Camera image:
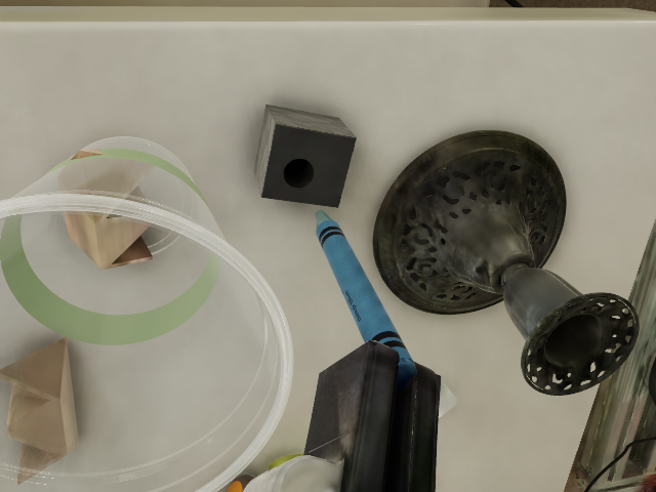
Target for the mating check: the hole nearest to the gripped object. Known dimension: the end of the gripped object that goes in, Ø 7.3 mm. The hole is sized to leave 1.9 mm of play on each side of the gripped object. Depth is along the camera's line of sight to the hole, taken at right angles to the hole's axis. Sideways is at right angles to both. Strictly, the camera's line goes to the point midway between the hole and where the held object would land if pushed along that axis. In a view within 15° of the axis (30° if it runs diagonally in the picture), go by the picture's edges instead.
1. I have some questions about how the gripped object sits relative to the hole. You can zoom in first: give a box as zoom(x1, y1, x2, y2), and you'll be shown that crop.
zoom(230, 110, 380, 260)
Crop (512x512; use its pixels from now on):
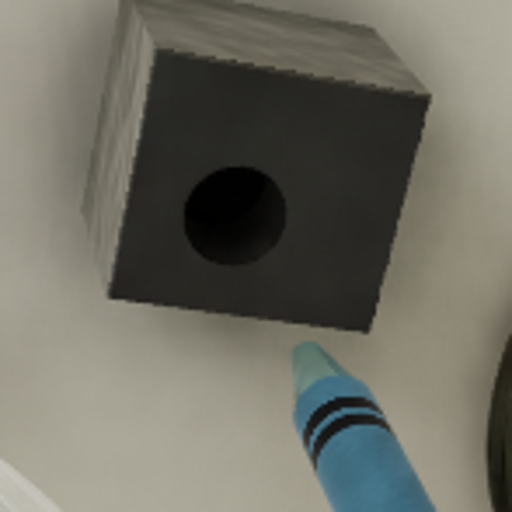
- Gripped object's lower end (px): (305, 354)
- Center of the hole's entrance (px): (235, 217)
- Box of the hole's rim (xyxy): [183, 166, 286, 266]
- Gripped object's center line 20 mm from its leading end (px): (353, 450)
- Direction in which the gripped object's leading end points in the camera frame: [-0.22, -0.47, 0.85]
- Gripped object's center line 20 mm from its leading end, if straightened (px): (351, 449)
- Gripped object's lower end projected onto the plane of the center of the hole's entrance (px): (263, 267)
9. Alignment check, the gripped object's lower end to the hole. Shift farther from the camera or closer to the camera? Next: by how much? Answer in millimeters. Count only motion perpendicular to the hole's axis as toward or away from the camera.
6.7 mm closer
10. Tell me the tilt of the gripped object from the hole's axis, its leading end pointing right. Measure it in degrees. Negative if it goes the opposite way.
0
